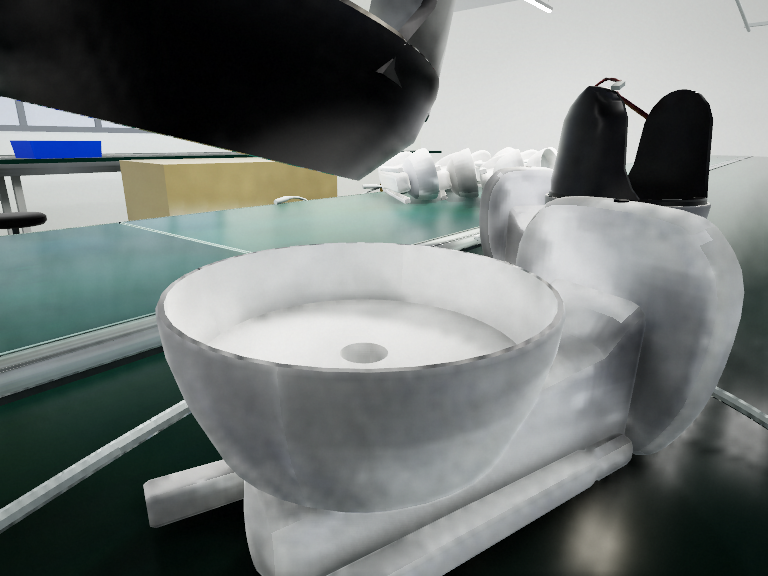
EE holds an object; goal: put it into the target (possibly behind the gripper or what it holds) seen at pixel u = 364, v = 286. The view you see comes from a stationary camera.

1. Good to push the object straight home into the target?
No. Swing the object's upper end 13.5° left and 2.5° to the near side, pivoting on its bottom. Shift the object 34 mm right and 7 mm to the far side. Then push it straight in.
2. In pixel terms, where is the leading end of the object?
(195, 142)
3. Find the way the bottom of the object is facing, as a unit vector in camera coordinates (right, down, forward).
[-0.22, 0.95, 0.20]
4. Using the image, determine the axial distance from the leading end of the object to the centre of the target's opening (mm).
33
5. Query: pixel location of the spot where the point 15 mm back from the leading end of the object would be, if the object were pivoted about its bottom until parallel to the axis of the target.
(186, 56)
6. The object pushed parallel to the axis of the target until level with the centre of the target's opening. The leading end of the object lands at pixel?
(212, 303)
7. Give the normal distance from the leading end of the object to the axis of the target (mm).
34
